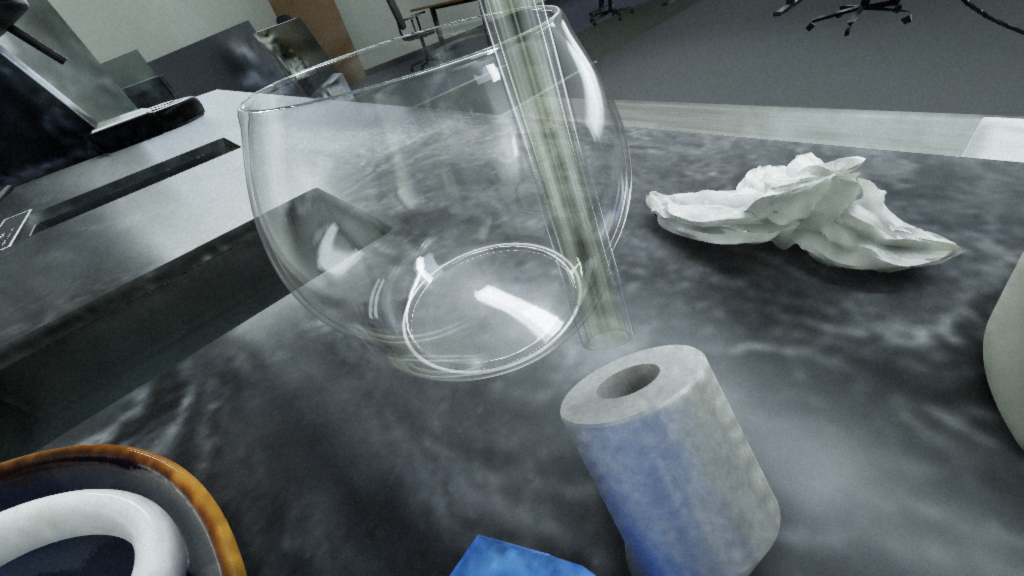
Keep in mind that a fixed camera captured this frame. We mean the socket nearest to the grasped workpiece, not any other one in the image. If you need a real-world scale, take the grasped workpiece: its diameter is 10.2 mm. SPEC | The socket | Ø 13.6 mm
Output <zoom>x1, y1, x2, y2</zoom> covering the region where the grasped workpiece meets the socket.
<zoom>460, 140, 770, 450</zoom>
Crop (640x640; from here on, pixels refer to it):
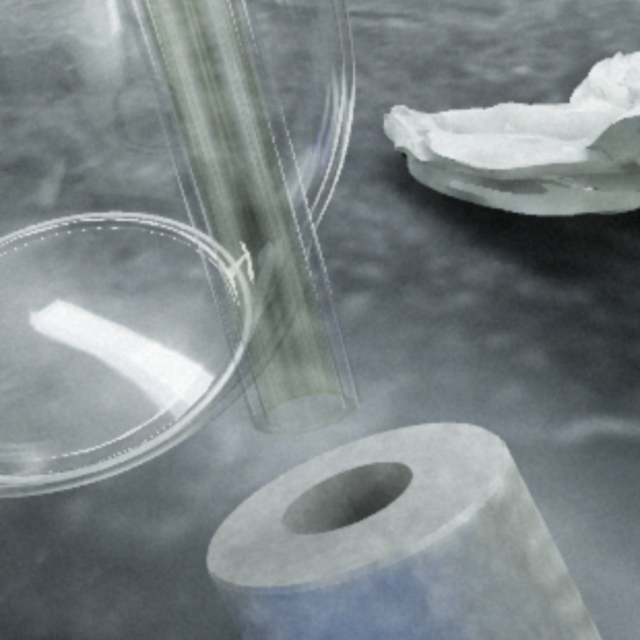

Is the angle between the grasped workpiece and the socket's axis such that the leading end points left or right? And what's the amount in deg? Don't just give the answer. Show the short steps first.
Leading end at (305,412)
30 mm back along its center line: (215,97)
If it were straight, that would be at (161,124)
The difference has a component of 58.5 px right
At about 11.38 px/mm, that's 58.5 / 11.38 = 5.1 mm
Its rear end leans asin(5.1 / 30) = 10° that way, so its leading end points left
Answer: left, 10 degrees

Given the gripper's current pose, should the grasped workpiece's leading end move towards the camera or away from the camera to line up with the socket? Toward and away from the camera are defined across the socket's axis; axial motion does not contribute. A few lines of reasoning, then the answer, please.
Leading end at (305,412), socket at (345,496)
Gap along the axis ≈ 10.1 mm
Pushed straight in, it lands at (354,508)
Its miss has a component of 14.6 px towards the camera
Scale that way ≈ 4.02 px/mm
Offset = 14.6 / 4.02 = 3.6 mm
Answer: away

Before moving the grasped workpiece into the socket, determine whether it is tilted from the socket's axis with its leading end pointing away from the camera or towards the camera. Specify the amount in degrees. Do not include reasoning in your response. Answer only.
away, 7 degrees

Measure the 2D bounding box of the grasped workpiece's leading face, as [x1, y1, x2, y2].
[252, 390, 361, 437]

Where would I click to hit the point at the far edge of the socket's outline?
(334,475)

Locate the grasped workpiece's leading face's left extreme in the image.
(252,427)

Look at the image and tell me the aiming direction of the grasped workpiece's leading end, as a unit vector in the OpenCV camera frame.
[0.31, 0.94, 0.17]

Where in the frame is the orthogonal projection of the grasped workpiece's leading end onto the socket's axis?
(299,405)
